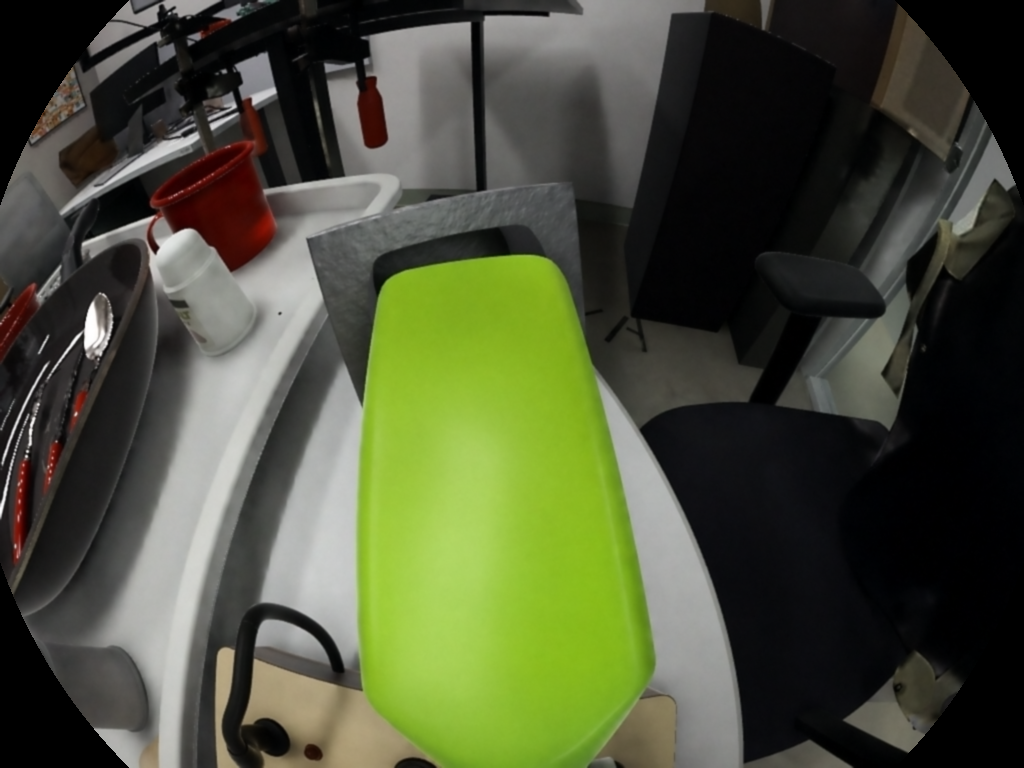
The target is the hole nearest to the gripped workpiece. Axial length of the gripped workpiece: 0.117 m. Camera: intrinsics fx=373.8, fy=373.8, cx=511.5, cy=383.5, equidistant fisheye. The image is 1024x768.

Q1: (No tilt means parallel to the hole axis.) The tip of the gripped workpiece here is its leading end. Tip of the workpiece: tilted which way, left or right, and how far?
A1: 9° to the right

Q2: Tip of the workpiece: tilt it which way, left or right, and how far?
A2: 9° to the left

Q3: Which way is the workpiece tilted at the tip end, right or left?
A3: Right

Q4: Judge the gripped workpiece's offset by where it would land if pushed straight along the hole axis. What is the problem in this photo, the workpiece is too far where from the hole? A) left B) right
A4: B

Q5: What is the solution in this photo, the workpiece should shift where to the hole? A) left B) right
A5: A

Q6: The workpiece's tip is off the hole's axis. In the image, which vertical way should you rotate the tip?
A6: Down

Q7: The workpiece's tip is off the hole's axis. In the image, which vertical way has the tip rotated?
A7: Up
